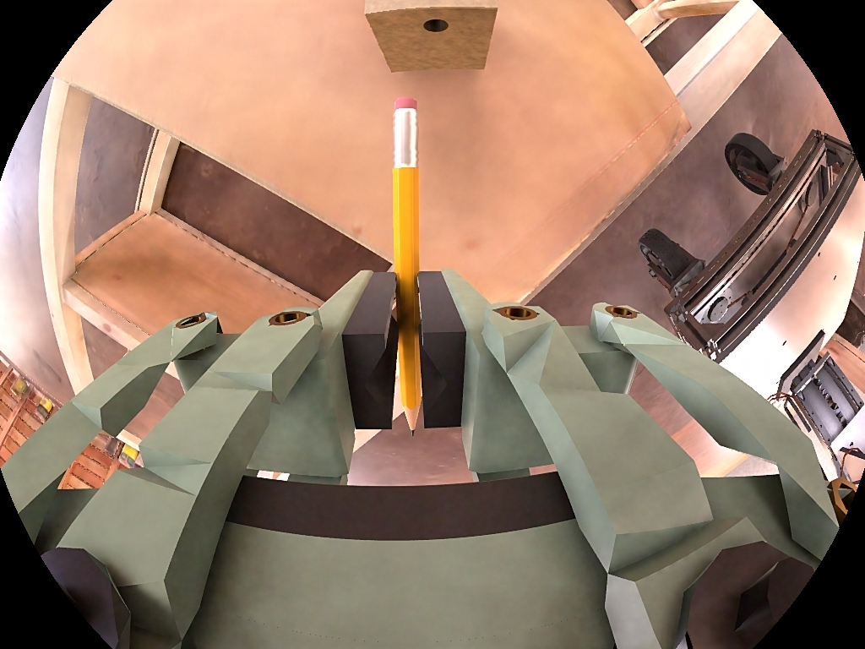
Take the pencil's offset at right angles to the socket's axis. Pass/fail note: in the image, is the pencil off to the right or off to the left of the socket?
Off to the left
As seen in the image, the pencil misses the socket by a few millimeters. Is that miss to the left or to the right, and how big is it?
To the left, 9.7 mm
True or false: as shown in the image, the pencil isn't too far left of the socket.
False
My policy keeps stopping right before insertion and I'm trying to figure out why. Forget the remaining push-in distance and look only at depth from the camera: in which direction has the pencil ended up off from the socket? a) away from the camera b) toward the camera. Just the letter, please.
b
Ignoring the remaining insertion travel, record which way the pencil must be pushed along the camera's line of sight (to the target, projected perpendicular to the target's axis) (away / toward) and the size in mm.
Away, 6.0 mm
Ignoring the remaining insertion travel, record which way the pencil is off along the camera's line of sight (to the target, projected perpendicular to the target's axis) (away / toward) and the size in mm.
Toward, 6.0 mm
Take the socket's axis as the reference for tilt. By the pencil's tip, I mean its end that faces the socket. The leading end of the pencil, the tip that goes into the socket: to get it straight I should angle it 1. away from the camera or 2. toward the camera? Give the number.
1
